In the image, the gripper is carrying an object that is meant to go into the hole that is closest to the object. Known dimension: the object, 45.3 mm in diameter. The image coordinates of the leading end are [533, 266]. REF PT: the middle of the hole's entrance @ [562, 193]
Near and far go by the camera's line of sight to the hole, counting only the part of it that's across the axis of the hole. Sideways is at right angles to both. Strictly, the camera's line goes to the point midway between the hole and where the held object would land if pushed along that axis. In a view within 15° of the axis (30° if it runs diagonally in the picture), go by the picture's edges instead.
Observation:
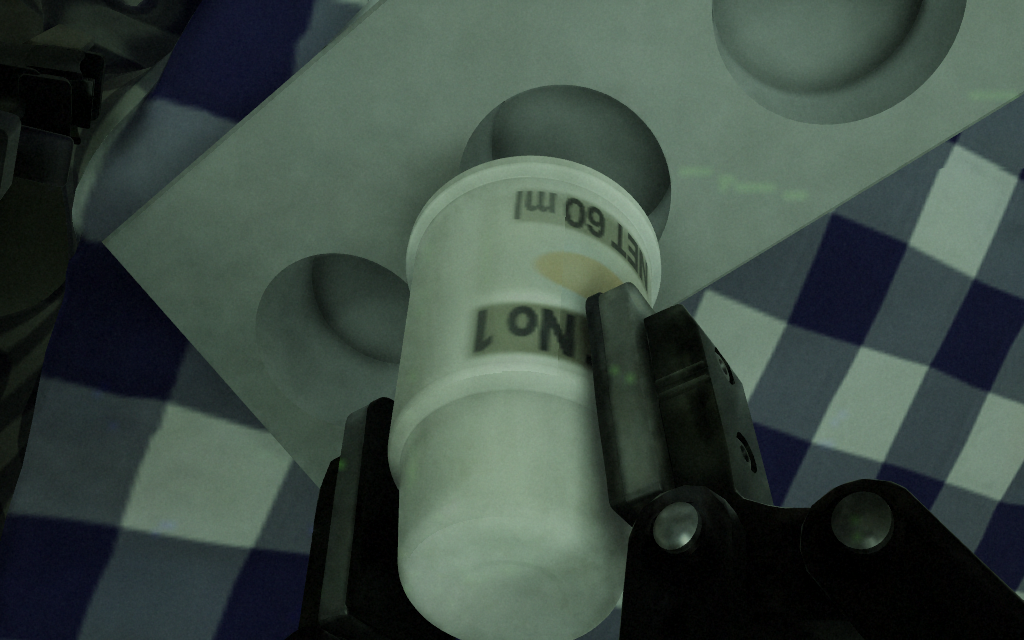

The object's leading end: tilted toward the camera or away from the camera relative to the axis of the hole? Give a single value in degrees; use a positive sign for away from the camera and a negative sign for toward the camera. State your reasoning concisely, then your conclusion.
Leading end at [533, 266]
50 mm back along its center line: [518, 470]
If it were straight, that would be at [472, 394]
The difference has a component of 55.3 px away from the camera
At about 6.26 px/mm, that's 55.3 / 6.26 = 8.8 mm
Its back end leans asin(8.8 / 50) = 10° that way, so its leading end points toward the camera
Answer: -10
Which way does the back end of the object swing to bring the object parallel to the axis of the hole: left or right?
left
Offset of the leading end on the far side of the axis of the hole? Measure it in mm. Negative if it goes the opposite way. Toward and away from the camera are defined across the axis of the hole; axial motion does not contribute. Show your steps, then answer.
Leading end at [533, 266], hole at [562, 193]
Gap along the axis ≈ 37.8 mm
Pushed straight in, it lands at [561, 206]
Its miss has a component of 11.2 px away from the camera
Scale that way ≈ 4.47 px/mm
Offset = 11.2 / 4.47 = 2.5 mm
Answer: 2.5
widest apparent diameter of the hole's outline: 215 px
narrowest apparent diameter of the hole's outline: 206 px
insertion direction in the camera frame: [0.18, -0.39, 0.90]
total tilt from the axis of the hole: 16°
